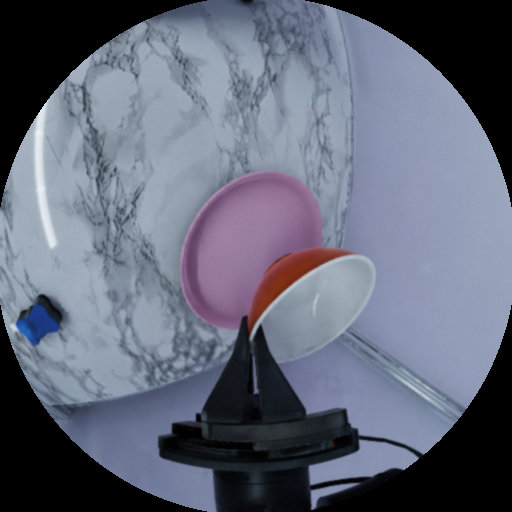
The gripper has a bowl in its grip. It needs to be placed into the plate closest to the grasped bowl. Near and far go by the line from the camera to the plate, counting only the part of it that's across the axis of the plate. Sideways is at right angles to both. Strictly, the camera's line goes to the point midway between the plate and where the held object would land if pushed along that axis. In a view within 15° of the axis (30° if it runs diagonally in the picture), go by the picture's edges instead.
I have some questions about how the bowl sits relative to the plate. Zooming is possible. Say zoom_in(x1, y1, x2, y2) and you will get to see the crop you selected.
zoom_in(110, 110, 380, 380)
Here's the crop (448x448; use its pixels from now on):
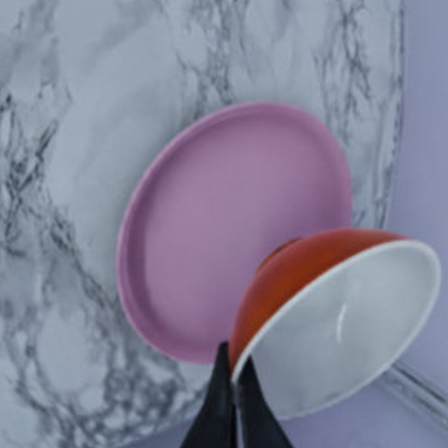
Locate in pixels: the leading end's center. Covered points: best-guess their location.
(297, 280)
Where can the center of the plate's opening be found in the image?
(263, 252)
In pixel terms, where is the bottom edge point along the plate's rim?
(188, 361)
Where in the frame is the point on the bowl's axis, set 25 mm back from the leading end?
(319, 308)
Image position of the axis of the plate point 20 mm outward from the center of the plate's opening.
(282, 264)
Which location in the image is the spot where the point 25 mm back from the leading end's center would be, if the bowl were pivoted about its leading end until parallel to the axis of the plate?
(328, 301)
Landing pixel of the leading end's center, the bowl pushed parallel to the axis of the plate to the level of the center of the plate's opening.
(257, 253)
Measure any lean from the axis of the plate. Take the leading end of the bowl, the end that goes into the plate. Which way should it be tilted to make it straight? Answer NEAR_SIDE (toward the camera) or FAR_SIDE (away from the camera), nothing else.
NEAR_SIDE
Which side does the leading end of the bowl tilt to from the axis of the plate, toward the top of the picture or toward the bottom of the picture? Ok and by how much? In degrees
13° up
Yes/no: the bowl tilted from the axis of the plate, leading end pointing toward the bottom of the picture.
no
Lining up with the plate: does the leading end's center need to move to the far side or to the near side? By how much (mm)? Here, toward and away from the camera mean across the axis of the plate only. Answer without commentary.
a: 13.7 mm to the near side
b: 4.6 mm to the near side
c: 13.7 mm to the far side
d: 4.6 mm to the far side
d
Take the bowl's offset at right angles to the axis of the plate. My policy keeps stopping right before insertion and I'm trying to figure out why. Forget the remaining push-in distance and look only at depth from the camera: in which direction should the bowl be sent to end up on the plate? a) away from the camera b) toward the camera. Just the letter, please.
a
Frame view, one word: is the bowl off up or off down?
down
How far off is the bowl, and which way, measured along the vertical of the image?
3.0 mm toward the bottom
